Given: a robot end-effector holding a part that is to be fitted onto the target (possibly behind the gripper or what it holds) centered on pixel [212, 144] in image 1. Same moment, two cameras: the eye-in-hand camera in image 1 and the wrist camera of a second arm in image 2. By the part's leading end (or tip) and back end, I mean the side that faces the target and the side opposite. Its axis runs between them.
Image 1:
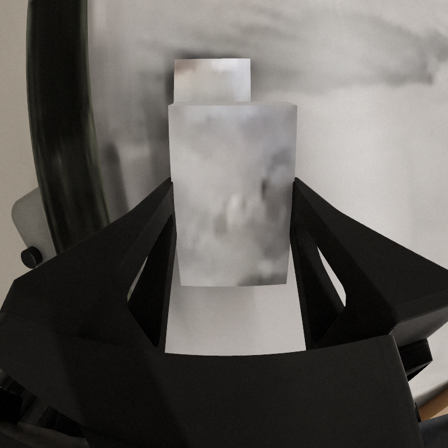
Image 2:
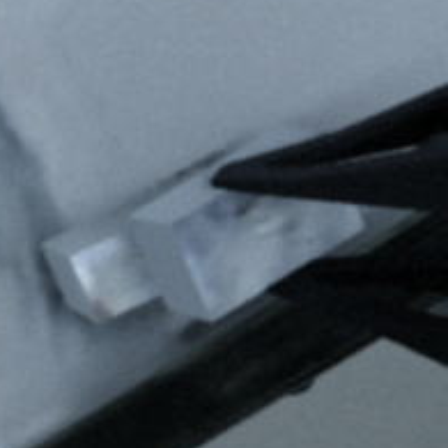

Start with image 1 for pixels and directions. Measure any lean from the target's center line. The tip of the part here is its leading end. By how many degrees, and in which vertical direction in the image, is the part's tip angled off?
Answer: 8.7° up
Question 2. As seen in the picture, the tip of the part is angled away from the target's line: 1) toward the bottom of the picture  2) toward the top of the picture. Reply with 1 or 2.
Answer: 2
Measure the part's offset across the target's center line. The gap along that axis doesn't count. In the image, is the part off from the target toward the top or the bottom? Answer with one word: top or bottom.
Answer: bottom
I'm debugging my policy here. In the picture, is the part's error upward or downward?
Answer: Downward
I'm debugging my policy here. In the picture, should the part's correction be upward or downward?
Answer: Upward
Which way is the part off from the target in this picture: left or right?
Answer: right
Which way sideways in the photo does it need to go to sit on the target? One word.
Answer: left
